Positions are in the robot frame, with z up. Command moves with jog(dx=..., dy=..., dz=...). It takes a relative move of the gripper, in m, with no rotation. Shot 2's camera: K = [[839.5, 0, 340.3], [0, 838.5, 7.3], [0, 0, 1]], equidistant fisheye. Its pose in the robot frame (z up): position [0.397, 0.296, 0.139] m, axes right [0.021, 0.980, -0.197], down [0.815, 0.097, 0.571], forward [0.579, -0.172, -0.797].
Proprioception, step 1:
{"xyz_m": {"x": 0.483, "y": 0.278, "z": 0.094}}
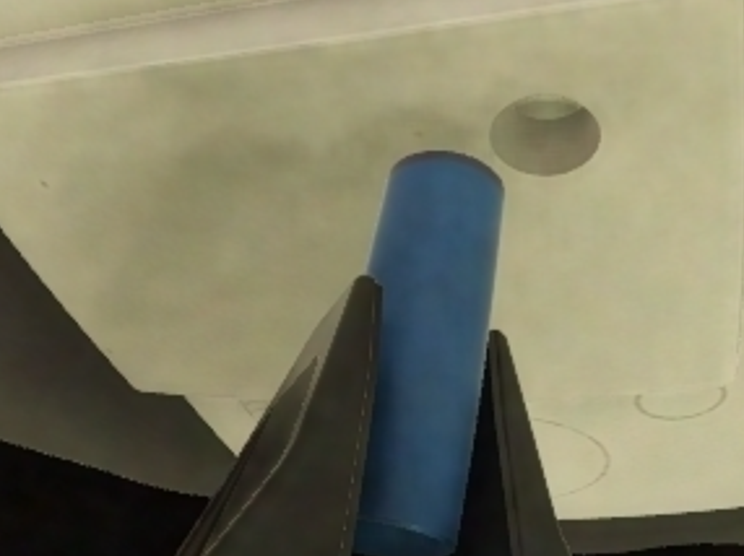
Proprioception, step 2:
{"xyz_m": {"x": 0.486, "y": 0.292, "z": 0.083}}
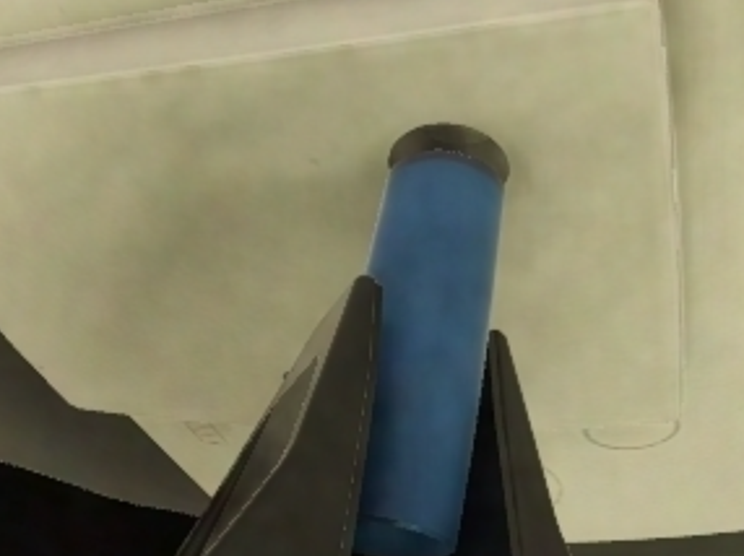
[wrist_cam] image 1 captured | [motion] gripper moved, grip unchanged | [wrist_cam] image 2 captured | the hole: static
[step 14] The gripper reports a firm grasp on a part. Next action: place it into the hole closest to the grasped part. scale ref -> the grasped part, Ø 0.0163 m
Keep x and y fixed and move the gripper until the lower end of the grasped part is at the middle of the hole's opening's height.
jog(dx=0.000, dy=0.000, dz=-0.004)
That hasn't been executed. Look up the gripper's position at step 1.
{"x": 0.483, "y": 0.278, "z": 0.094}
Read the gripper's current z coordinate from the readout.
0.083 m
